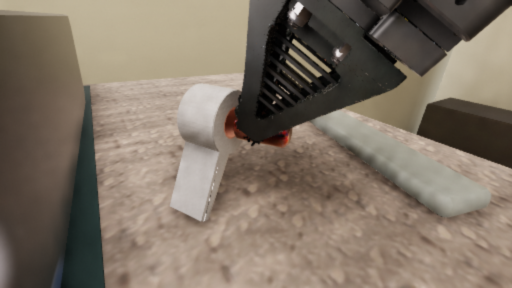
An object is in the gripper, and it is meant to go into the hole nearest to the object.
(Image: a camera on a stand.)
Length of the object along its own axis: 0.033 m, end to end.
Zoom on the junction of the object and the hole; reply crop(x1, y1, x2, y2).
crop(210, 70, 310, 170)
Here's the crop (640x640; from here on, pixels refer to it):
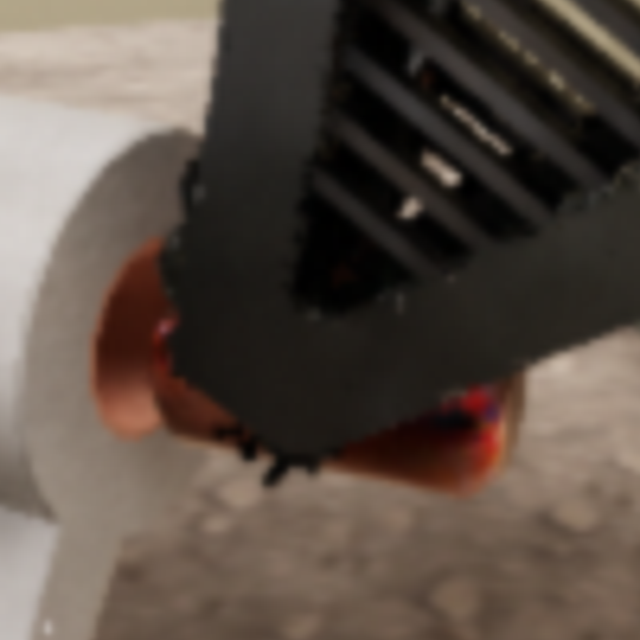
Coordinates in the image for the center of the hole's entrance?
(151, 339)
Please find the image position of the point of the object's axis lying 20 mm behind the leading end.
(374, 396)
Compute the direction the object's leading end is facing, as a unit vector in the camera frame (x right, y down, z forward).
[-0.93, -0.20, 0.29]
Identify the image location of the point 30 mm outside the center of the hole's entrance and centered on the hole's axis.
(444, 413)
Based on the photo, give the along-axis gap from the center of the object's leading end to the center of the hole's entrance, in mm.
0.9
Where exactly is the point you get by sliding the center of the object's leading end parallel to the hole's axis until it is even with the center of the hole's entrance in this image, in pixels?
(167, 355)
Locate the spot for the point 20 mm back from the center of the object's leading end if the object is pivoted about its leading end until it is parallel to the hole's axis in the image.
(362, 404)
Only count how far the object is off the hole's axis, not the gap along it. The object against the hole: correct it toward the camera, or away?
toward the camera
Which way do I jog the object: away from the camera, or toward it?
toward
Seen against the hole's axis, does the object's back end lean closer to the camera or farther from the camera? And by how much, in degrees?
8° farther
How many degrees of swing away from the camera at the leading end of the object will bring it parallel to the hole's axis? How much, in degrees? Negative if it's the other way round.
8
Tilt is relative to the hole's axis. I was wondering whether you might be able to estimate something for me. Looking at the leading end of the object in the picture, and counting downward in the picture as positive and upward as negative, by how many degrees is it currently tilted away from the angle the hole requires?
+3°
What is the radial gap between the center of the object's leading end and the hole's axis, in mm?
3.7
